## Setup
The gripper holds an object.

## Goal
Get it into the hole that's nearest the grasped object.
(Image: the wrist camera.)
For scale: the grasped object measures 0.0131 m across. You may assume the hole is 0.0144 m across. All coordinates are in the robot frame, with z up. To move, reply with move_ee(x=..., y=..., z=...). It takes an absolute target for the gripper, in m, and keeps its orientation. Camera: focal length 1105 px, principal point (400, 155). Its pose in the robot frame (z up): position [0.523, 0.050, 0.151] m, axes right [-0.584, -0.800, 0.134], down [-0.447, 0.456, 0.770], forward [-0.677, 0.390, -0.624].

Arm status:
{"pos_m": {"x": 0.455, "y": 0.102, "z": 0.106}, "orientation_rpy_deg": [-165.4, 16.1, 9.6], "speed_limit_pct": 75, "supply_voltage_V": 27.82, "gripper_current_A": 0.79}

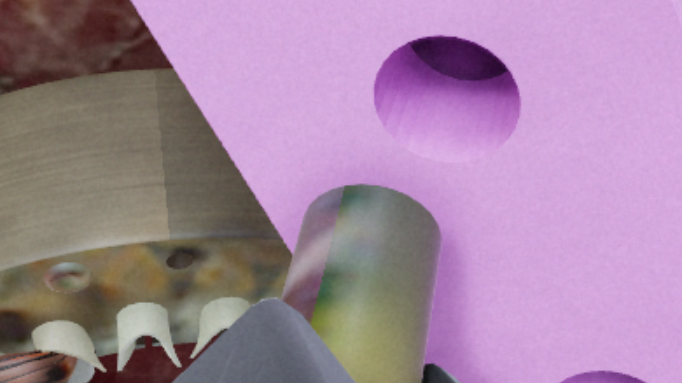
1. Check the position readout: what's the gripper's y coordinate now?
0.102 m

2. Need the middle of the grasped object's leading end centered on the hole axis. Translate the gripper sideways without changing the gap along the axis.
move_ee(x=0.458, y=0.093, z=0.105)
